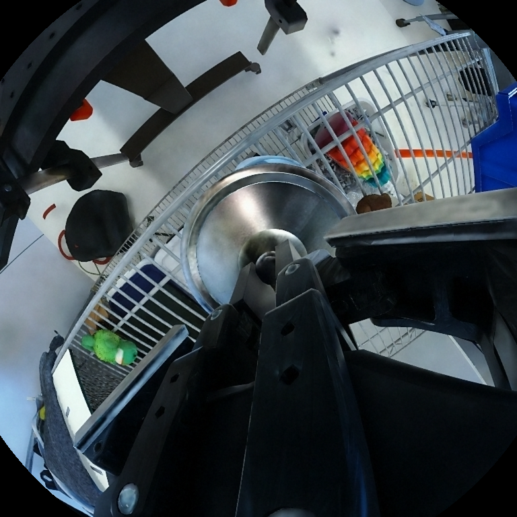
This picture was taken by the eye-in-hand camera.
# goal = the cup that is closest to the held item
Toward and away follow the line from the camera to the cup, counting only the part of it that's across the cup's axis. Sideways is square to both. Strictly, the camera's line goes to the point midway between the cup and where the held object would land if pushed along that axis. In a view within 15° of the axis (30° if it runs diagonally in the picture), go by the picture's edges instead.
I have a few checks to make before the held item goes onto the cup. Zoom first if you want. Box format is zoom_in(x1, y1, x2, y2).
zoom_in(170, 110, 470, 410)
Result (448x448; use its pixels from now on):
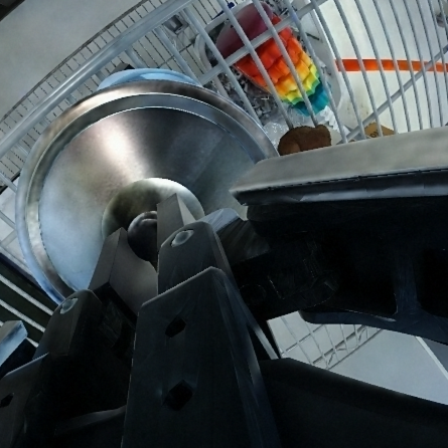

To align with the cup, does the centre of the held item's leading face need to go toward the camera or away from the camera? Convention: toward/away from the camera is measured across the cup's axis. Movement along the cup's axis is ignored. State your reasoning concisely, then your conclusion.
Leading end at (153, 224), cup at (155, 139)
Gap along the axis ≈ 13.3 mm
Pushed straight on, it lands at (146, 206)
Its miss has a component of 55.0 px away from the camera
Scale that way ≈ 2.45 px/mm
Offset = 55.0 / 2.45 = 22.4 mm
So: Toward

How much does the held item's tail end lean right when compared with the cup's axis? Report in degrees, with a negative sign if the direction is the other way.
-5

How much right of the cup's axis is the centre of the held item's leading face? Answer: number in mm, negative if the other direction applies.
-15.1

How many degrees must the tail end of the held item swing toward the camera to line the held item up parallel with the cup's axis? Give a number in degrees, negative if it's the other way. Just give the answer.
-15

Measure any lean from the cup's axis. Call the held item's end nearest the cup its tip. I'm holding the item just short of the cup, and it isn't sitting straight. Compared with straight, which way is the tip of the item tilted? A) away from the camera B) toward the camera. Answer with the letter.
A

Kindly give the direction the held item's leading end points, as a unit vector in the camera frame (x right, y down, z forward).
[0.04, -0.35, 0.93]

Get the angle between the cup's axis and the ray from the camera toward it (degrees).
21 deg

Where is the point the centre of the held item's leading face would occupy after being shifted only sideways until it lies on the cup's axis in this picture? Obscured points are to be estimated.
(165, 151)
